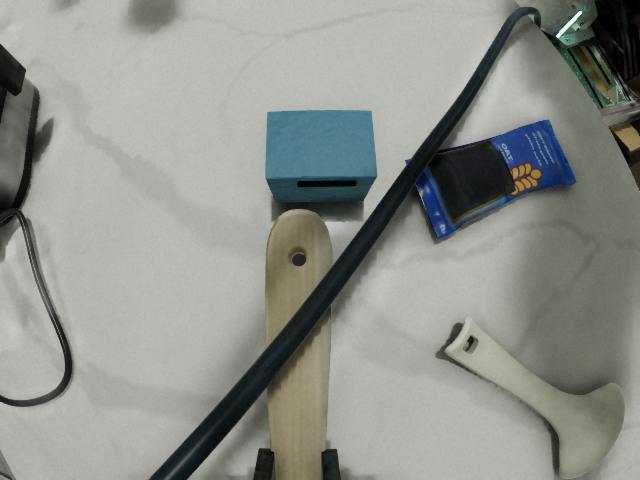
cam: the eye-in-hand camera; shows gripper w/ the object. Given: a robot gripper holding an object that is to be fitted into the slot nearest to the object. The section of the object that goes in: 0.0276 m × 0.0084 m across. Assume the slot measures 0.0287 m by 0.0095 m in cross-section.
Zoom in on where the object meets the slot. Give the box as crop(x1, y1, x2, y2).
crop(100, 60, 430, 390)
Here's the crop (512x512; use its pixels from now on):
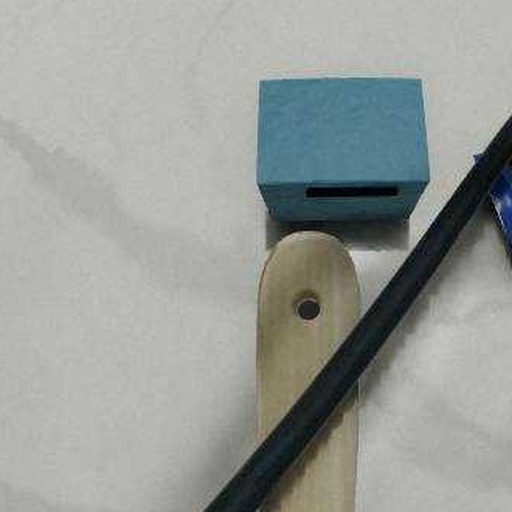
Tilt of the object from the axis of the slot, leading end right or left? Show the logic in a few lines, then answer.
Leading end at [311, 233]
50 mm back along its center line: [305, 416]
If it were straight, that would be at [315, 417]
The difference has a component of 10.1 px left
At about 3.74 px/mm, that's 10.1 / 3.74 = 2.7 mm
Its back end leans asin(2.7 / 50) = 3° that way, so its leading end points right
Answer: right
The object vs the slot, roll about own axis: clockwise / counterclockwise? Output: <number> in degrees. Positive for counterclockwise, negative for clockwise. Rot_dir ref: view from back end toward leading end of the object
-2
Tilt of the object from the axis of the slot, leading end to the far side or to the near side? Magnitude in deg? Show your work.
If it were straight, the object would be seen about 76° from end-on
It's seen about 77° from end-on
Its back end leans 77 - 76 = 1° to the far side, so its leading end points to the near side
Answer: 1 degree to the near side
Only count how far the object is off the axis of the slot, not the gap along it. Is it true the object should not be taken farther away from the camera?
No
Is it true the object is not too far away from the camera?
Yes
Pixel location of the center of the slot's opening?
[352, 192]
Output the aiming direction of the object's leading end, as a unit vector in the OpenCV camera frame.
[0.03, -0.99, 0.14]
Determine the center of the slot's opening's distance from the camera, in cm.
15.5 cm
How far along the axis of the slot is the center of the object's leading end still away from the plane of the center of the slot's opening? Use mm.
15.8 mm
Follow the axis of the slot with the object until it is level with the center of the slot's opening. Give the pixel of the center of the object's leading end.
[310, 179]
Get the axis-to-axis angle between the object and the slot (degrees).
3
